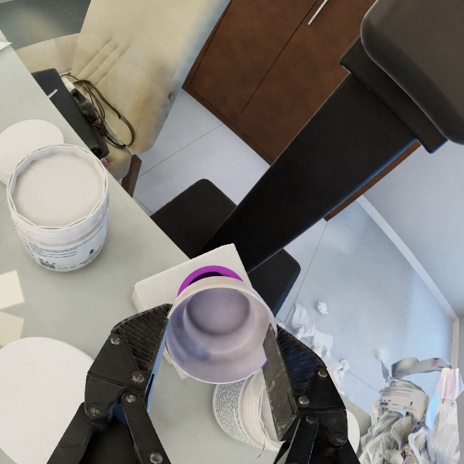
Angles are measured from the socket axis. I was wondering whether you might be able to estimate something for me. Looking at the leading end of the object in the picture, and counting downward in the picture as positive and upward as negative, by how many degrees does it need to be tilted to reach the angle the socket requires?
+9.5°
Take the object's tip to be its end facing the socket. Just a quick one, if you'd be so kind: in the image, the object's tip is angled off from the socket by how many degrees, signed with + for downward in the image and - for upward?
-9.5°
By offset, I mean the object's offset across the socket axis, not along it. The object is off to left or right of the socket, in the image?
Right
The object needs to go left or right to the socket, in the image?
Left
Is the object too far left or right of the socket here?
right
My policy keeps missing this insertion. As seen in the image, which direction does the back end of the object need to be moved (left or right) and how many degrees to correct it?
Right, 11.6 degrees
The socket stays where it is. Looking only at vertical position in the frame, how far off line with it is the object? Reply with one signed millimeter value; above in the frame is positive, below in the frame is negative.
-2.7 mm
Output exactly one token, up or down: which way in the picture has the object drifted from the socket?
down
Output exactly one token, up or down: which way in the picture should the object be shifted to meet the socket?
up
